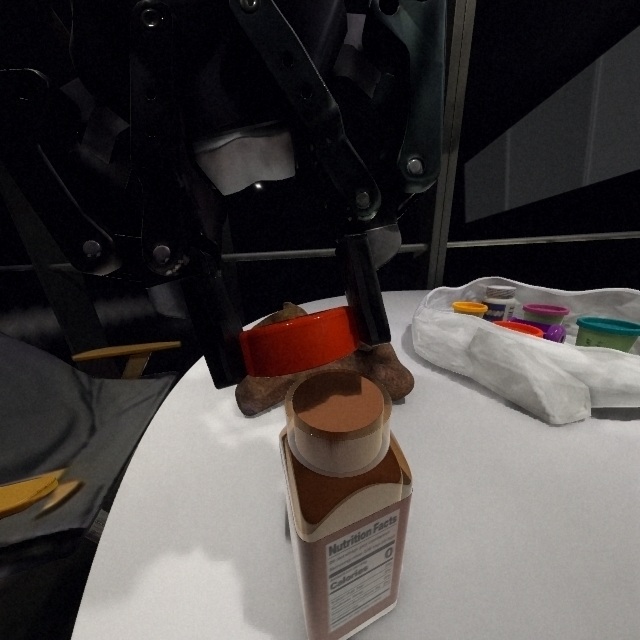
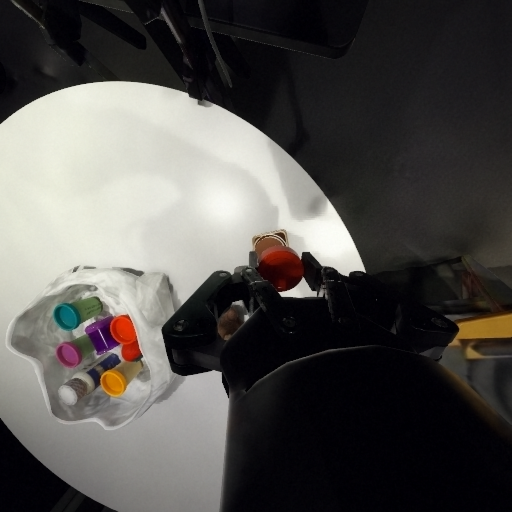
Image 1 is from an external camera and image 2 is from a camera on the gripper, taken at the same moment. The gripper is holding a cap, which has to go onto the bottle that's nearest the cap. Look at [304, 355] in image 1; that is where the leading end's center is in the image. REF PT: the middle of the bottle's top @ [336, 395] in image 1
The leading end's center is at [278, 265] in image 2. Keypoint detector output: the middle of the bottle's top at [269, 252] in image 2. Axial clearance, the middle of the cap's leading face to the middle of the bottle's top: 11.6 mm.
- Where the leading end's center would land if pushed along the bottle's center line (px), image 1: [306, 380]

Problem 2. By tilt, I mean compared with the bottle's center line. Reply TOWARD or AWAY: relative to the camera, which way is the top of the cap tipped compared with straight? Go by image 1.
AWAY

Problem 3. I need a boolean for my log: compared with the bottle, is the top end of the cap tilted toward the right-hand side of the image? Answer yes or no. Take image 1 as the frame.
no

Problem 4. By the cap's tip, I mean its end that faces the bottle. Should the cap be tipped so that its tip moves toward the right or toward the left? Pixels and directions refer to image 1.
Its tip should move toward the left.
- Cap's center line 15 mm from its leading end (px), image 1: [295, 318]
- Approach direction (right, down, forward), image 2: [0.15, -0.16, 0.98]
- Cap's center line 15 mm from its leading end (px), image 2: [281, 273]
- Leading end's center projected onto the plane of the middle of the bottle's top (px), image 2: [279, 263]

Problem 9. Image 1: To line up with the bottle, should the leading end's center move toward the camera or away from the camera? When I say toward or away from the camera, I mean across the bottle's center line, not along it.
Toward

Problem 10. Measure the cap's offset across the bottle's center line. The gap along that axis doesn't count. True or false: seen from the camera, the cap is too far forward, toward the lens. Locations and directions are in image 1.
False
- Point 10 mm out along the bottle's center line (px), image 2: [268, 254]
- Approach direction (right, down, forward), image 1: [0.05, 0.95, 0.30]
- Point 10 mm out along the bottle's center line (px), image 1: [336, 371]

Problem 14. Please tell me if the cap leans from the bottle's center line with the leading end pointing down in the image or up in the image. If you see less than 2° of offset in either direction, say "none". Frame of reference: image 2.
Up

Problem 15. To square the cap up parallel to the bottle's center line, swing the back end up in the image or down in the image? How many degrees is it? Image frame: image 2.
Up, 15°

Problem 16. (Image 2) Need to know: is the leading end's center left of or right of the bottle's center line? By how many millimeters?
Right, 10.3 mm

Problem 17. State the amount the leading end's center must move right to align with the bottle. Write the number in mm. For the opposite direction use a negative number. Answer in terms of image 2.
-10.3
